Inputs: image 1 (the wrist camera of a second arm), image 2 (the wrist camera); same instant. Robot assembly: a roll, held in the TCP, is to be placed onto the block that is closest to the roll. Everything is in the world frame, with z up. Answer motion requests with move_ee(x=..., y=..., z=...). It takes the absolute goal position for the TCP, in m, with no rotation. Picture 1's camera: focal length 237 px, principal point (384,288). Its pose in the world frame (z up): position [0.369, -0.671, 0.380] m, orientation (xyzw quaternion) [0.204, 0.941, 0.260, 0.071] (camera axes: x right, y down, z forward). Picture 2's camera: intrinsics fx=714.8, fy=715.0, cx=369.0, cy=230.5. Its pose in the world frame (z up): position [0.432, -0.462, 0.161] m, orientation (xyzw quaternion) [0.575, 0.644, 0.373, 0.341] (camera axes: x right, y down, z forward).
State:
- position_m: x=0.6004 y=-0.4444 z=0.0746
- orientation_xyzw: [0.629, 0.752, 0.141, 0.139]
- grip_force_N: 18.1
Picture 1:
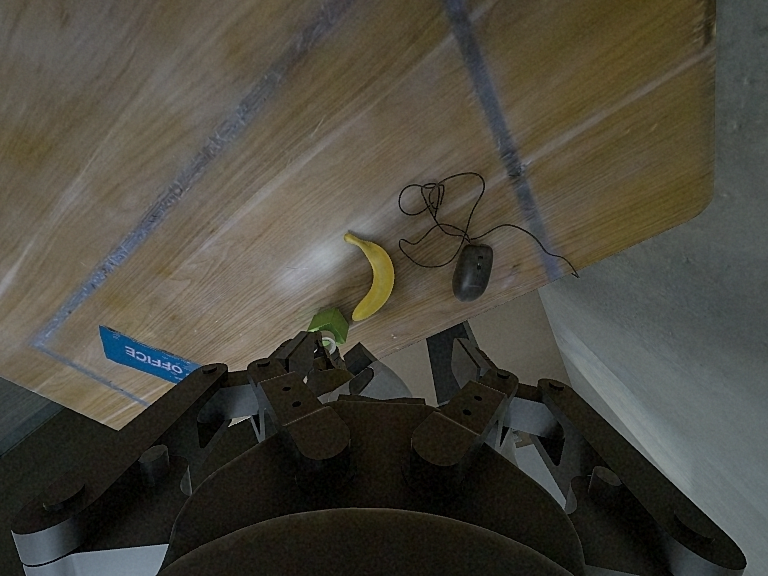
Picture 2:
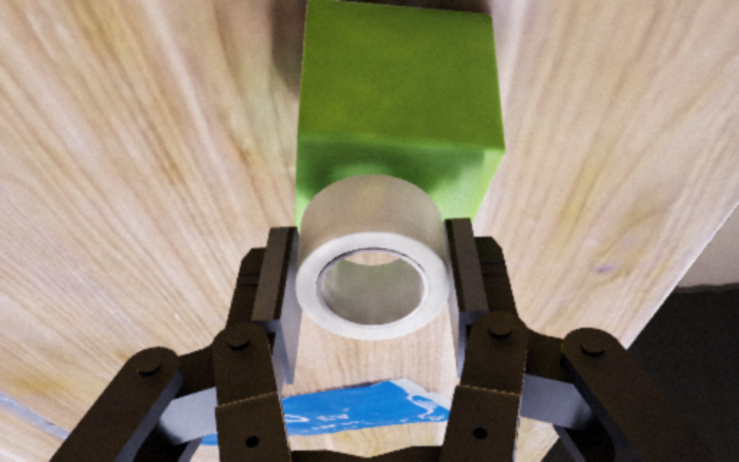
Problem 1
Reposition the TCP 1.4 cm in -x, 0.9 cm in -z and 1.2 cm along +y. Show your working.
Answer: Now at x=0.6004 y=-0.4444 z=0.0746
Move by x=-0.0140 y=0.0120 z=-0.0090
x: 0.6004 - 0.0140 = 0.5864
y: -0.4444 + 0.0120 = -0.4324
z: 0.0746 - 0.0090 = 0.0656
Final answer: move_ee(x=0.5864, y=-0.4324, z=0.0656)
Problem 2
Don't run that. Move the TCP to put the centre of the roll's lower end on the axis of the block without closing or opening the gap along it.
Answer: move_ee(x=0.6024, y=-0.4390, z=0.0746)
